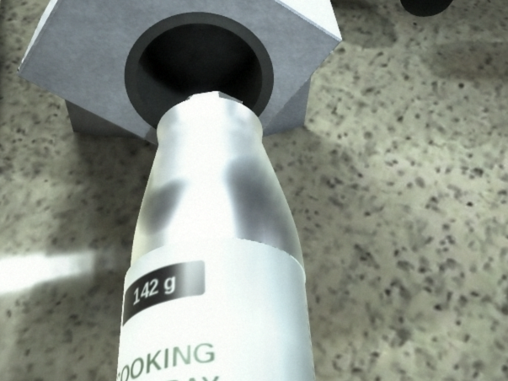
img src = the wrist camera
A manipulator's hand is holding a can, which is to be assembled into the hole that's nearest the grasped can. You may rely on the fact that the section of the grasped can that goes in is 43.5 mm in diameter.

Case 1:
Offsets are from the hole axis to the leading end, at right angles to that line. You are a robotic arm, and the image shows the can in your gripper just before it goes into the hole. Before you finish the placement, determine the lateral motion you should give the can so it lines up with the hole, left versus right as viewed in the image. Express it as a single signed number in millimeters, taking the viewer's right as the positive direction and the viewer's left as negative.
-4.7 mm
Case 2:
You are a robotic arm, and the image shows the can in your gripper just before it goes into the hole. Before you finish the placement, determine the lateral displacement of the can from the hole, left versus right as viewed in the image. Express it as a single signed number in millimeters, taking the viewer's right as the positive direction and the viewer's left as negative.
+4.7 mm
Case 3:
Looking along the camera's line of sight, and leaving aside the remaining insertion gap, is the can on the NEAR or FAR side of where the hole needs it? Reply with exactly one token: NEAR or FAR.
FAR
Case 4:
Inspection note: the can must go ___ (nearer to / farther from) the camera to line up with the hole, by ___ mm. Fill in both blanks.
Nearer to, 7.3 mm
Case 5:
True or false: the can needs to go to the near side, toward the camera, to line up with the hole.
True
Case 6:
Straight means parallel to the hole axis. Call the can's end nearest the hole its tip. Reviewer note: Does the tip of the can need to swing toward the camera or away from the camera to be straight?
The tip needs to swing 13° away from the camera.
